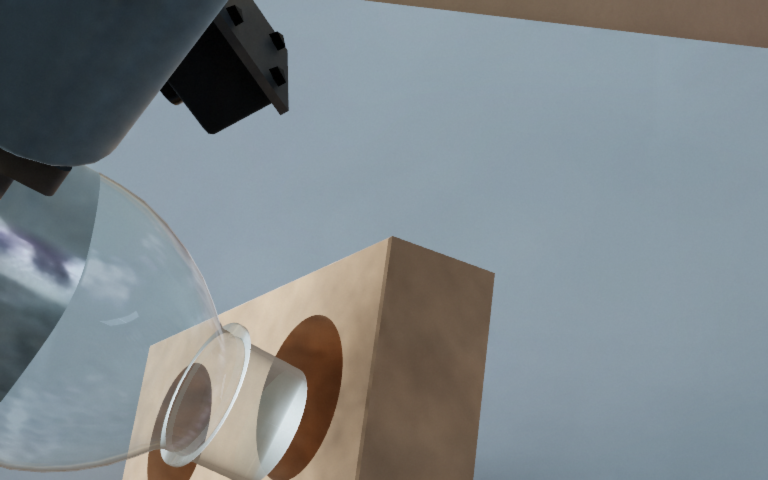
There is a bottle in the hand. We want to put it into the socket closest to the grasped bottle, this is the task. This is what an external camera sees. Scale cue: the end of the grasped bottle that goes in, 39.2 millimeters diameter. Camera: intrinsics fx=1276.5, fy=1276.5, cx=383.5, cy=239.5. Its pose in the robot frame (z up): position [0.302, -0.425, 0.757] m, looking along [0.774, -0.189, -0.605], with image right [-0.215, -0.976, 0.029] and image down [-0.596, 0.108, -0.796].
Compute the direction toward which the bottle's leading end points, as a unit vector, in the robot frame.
[-0.14, -0.80, -0.59]
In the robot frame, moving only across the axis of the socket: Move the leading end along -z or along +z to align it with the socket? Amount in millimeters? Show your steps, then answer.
Move toward the bottom of the picture ≈ -9.1 mm, along [-0.63, 0.39, -0.68]
Move to the far side ≈ 1.4 mm, along [0.78, 0.31, -0.54]
z: -9.1 × -0.68 + 1.4 × -0.54 = 5.4 mm
Answer: 5.4 mm +z
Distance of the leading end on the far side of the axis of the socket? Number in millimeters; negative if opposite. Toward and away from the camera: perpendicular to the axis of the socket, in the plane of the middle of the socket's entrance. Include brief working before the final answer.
Leading end at [270, 425], socket at [297, 396]
Gap along the axis ≈ 6.0 mm
Pushed straight in, it lands at [290, 431]
Its miss has a component of 2.3 px to the near side
Scale that way ≈ 1.68 px/mm
Offset = 2.3 / 1.68 = 1.4 mm
Answer: -1.4
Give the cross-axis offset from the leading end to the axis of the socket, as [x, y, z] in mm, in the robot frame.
[6.8, -3.1, 5.4]
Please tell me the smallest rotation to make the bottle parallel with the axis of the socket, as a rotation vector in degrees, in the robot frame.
[-7, -4, 7]
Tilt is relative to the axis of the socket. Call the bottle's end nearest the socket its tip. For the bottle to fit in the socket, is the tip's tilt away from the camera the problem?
No
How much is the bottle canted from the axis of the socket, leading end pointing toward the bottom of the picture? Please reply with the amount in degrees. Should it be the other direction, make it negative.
10
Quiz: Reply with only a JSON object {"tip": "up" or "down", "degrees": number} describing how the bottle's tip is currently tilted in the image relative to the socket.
{"tip": "down", "degrees": 10}
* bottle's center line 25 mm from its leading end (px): [188, 385]
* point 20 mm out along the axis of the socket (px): [230, 377]
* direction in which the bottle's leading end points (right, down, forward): [0.79, 0.46, 0.40]
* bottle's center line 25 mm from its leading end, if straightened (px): [182, 402]
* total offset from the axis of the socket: 9.2 mm
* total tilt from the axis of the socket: 10°
